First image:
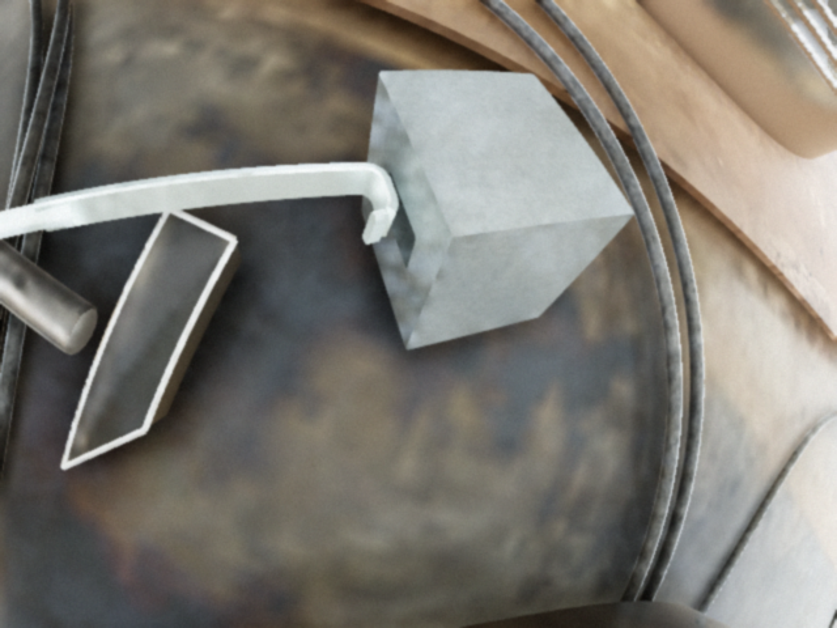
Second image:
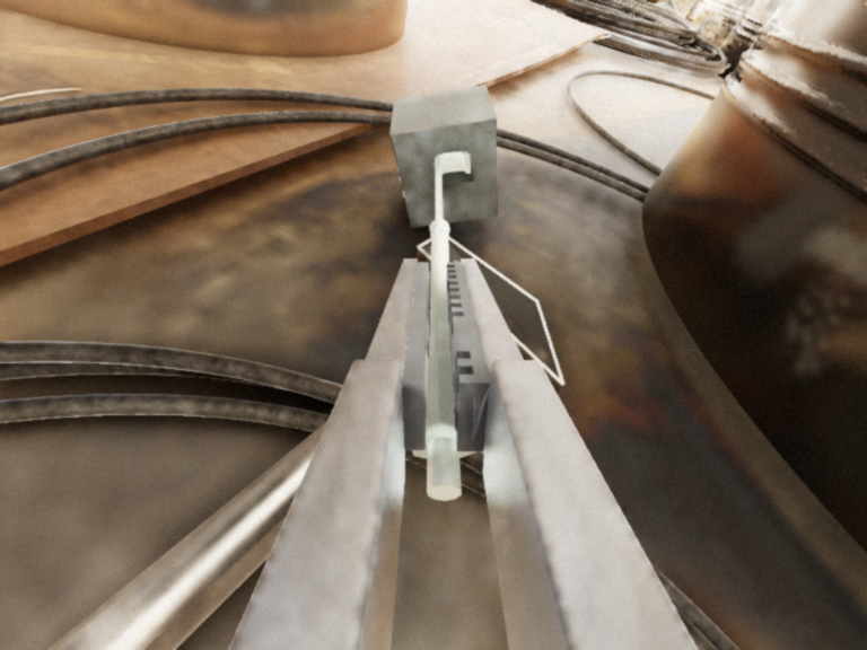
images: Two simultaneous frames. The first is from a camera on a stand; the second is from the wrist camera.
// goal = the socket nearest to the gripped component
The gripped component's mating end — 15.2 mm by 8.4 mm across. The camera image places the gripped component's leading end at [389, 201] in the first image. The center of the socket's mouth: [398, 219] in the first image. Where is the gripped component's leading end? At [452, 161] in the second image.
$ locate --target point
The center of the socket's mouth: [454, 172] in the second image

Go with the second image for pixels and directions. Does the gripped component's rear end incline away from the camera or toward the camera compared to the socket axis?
Toward
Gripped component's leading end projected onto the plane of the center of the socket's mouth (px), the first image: [402, 199]
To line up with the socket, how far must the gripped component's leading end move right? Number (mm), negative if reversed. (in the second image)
0
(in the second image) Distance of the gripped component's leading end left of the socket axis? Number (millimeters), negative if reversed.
0
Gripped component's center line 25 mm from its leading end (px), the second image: [454, 182]
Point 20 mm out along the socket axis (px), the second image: [456, 194]
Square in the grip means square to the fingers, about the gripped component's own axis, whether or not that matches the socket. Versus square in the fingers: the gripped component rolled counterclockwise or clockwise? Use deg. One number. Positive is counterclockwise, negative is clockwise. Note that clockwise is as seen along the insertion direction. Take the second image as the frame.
7
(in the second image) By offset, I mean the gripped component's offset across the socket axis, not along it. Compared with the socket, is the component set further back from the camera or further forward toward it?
Further forward
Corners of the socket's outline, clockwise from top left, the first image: [389, 170], [416, 238], [406, 270], [383, 205]
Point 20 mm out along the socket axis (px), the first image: [306, 235]
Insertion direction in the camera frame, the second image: [-0.02, -0.76, 0.64]
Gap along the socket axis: 3 mm
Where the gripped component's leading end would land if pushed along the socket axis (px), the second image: [452, 158]
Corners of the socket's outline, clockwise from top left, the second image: [432, 162], [473, 156], [474, 181], [436, 186]
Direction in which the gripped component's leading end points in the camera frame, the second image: [0.00, -0.66, 0.75]
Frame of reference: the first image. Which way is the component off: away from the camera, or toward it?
toward
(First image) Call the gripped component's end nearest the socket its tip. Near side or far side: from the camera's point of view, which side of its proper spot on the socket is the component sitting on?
Near side
